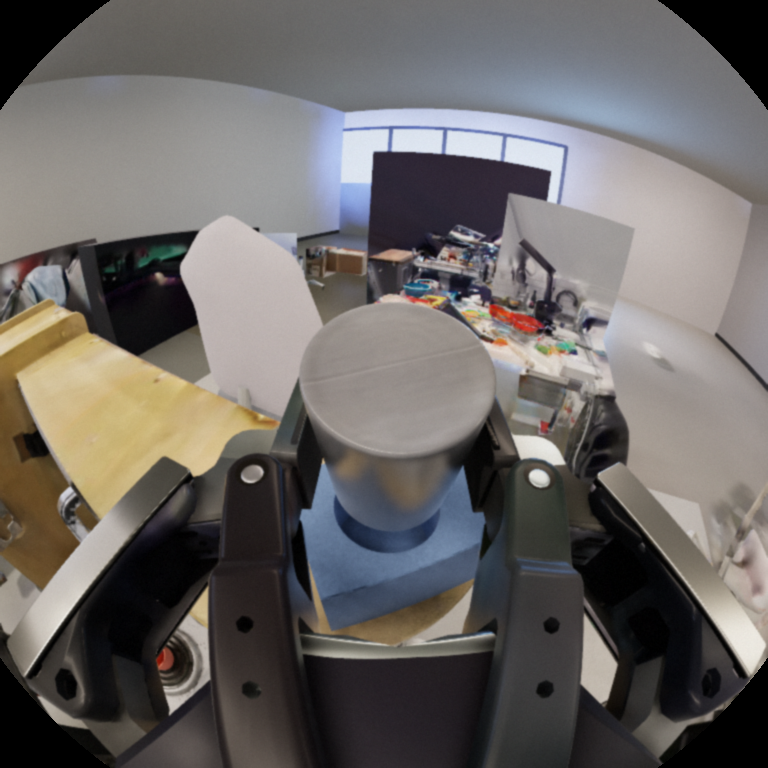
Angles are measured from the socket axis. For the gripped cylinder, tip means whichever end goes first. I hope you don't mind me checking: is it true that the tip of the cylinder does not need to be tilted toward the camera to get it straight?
No
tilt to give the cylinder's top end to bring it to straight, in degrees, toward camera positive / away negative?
-18°
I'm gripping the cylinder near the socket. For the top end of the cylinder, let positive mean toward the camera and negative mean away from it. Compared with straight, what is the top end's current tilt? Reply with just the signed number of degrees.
18
